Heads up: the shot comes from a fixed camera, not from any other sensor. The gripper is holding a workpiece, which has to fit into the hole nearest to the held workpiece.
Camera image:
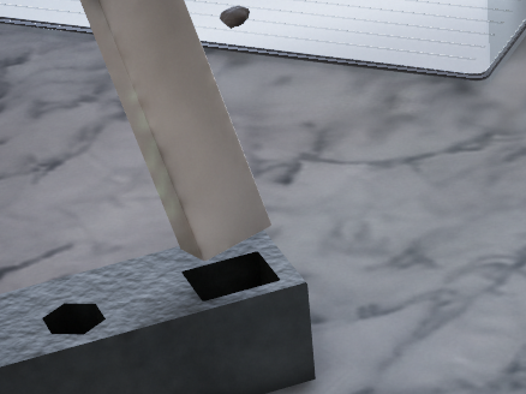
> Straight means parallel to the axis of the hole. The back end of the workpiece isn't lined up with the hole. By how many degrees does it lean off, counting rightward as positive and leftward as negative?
-14.9°
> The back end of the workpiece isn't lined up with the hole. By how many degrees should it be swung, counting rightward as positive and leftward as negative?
+14.9°
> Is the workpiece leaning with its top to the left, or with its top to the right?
Top to the left
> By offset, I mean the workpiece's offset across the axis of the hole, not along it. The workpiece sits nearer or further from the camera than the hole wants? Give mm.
Further, 5 mm.
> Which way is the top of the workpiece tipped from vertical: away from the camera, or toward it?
away
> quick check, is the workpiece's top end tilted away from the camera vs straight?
yes
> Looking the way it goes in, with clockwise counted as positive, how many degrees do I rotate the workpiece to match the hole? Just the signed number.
+7.0
